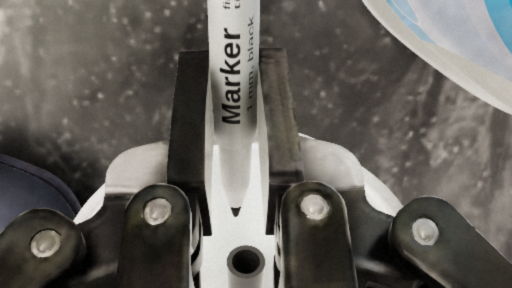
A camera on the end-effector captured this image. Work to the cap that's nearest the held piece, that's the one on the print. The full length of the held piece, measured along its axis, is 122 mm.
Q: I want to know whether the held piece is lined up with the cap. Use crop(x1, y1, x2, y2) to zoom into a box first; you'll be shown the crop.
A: crop(140, 88, 340, 288)
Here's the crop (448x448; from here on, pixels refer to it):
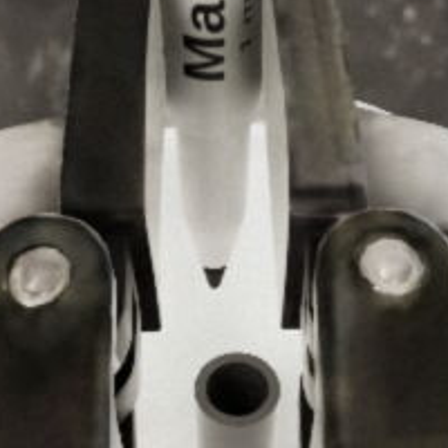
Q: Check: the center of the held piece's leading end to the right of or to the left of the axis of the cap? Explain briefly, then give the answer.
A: Leading end at [214, 286], cap at [237, 388]
Gap along the axis ≈ 28.3 mm
Pushed straight in, it lands at [214, 401]
Its miss has a component of 23.1 px to the left
Scale that way ≈ 6.74 px/mm
Offset = 23.1 / 6.74 = 3.4 mm
So: Left
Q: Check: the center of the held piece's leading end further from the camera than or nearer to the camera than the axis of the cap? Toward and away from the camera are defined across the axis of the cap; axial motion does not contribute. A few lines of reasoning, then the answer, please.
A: Leading end at [214, 286], cap at [237, 388]
Gap along the axis ≈ 28.3 mm
Pushed straight in, it lands at [214, 401]
Its miss has a component of 12.5 px nearer to the camera
Scale that way ≈ 5.84 px/mm
Offset = 12.5 / 5.84 = 2.1 mm
So: Nearer
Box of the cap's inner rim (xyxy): [206, 362, 268, 416]
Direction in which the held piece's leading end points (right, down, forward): [-0.02, 0.68, 0.74]
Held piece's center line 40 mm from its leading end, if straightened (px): [215, 67]
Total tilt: 1°
